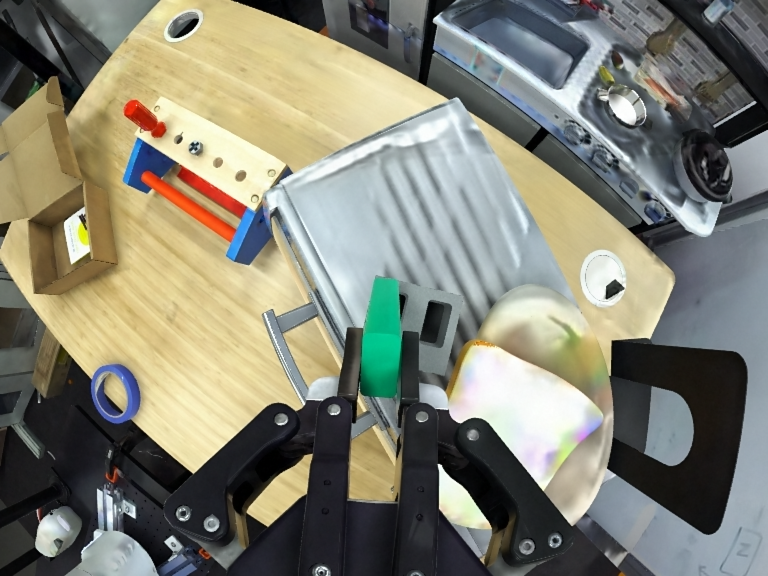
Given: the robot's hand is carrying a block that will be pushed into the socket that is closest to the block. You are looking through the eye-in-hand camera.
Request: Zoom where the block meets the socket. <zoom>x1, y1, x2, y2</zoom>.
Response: <zoom>290, 200, 490, 400</zoom>
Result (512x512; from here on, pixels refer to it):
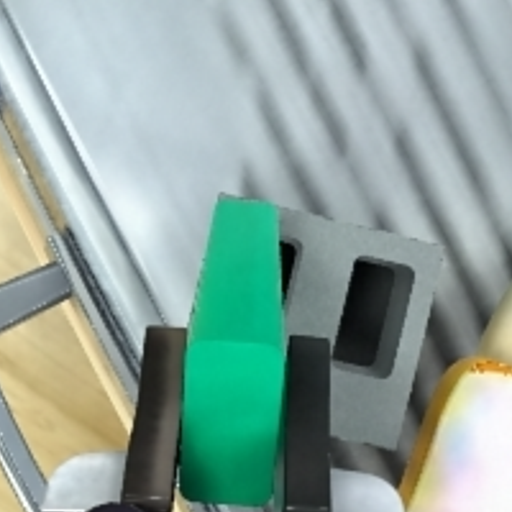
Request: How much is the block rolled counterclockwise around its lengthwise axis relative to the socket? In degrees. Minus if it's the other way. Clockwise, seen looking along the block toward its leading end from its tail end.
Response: +9
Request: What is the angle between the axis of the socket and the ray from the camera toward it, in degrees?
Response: 1°
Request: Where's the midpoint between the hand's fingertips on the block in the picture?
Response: (233, 369)
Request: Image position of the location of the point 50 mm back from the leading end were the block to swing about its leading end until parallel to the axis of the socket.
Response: (241, 253)
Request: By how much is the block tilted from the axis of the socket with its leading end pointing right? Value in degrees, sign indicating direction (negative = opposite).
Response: +1
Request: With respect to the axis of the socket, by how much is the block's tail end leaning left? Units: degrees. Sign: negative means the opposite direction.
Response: +1
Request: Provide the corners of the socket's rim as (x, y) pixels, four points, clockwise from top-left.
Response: (243, 226), (305, 240), (278, 355), (215, 340)
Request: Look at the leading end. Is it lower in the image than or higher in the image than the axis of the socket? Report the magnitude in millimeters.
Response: Higher, 8.0 mm
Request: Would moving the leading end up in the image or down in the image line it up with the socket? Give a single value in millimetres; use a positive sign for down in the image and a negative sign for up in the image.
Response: +8.0
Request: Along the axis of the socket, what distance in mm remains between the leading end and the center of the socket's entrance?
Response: Hard to tell from nearly end-on: about 0 to 19 mm. A side view would help.
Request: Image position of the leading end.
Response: (242, 258)
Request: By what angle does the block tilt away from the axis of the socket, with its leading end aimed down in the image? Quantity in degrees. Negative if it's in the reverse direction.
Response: -18
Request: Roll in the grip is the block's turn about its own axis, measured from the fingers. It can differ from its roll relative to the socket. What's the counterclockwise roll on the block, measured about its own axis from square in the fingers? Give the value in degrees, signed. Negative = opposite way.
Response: +1
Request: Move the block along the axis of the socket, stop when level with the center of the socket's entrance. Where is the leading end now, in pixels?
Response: (242, 258)
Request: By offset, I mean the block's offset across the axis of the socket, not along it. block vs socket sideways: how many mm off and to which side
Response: 4.6 mm, left
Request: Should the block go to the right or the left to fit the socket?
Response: It should go to the right.
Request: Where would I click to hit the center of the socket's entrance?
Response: (260, 290)
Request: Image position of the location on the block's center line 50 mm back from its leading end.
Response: (236, 334)
